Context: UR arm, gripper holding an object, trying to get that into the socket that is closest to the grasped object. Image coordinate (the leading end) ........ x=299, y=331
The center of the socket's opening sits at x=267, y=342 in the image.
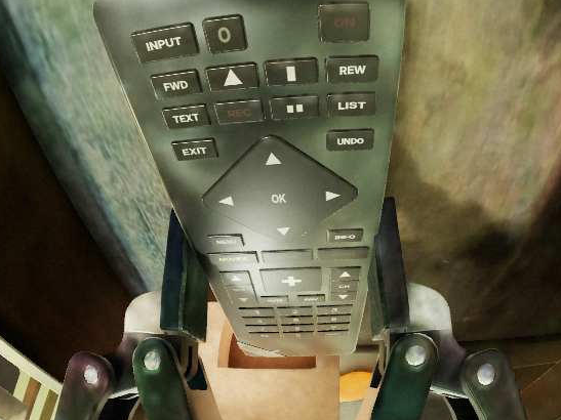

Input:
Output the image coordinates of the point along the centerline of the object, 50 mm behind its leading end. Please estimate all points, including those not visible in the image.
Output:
x=292, y=280

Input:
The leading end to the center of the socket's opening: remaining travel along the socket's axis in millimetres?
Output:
Can't tell exactly when looking along the axis: probably 6 to 29 mm. A side view would settle it.

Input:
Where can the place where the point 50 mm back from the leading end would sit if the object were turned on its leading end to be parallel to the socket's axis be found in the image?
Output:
x=294, y=308

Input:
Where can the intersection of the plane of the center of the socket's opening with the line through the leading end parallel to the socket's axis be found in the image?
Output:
x=301, y=338

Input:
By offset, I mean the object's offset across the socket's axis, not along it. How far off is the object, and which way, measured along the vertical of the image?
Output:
1.9 mm toward the top

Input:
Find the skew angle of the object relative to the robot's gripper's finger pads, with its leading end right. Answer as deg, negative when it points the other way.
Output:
0.2

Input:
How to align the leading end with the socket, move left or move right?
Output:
Left

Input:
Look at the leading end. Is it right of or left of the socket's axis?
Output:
Right

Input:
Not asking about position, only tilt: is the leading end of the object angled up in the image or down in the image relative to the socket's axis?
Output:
Down

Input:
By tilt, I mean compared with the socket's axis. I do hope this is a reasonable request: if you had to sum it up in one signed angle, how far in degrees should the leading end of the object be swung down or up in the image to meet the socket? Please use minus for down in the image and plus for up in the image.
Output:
+12.7°

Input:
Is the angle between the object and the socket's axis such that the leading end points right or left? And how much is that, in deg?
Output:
Right, 0.8°

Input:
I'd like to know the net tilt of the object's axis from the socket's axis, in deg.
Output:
12.7°
